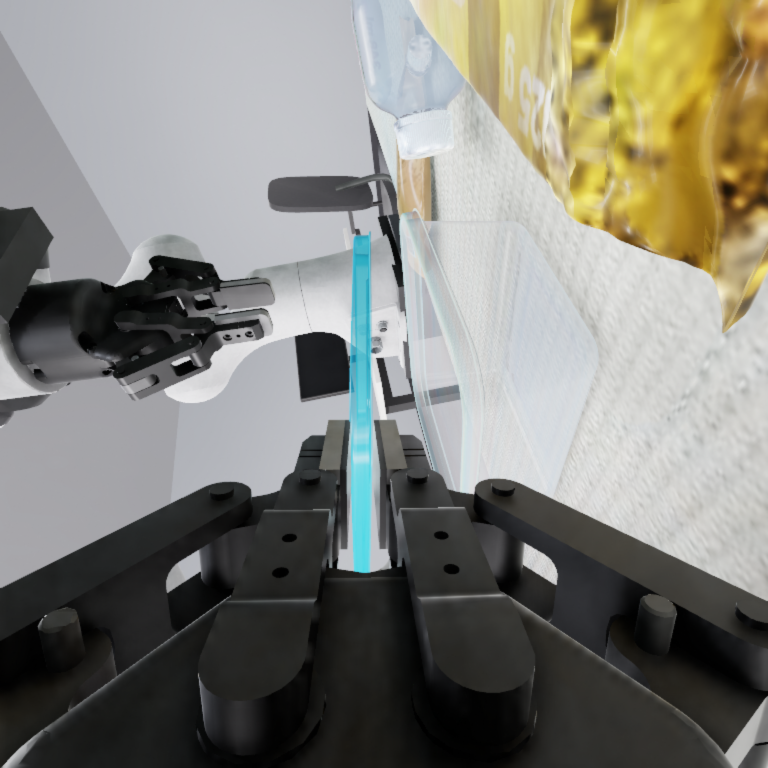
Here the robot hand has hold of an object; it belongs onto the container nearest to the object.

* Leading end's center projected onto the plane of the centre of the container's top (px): (436, 408)
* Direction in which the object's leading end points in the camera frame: [1.00, 0.00, 0.04]
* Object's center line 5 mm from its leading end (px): (358, 421)
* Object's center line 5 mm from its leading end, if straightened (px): (358, 423)
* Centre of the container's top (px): (429, 390)

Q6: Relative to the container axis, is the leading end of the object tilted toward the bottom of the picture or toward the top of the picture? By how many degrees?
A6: 11 degrees down

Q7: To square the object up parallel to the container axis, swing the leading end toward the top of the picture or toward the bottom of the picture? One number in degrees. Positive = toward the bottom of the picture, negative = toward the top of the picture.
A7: -11

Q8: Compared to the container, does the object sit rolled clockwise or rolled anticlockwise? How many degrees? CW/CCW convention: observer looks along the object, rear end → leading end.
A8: 2 degrees anticlockwise

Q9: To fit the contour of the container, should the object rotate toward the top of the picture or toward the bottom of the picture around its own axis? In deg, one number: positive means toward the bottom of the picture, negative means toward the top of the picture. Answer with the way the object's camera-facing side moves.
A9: +2
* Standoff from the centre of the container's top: 30.6 mm
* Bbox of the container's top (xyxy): [400, 215, 464, 543]

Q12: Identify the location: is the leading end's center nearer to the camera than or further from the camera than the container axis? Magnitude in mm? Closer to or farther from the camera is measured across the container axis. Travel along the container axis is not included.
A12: Unclear from this view: somewhere between 25.0 mm nearer and 8.0 mm nearer. A closer look or another angle would help.
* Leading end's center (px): (369, 421)
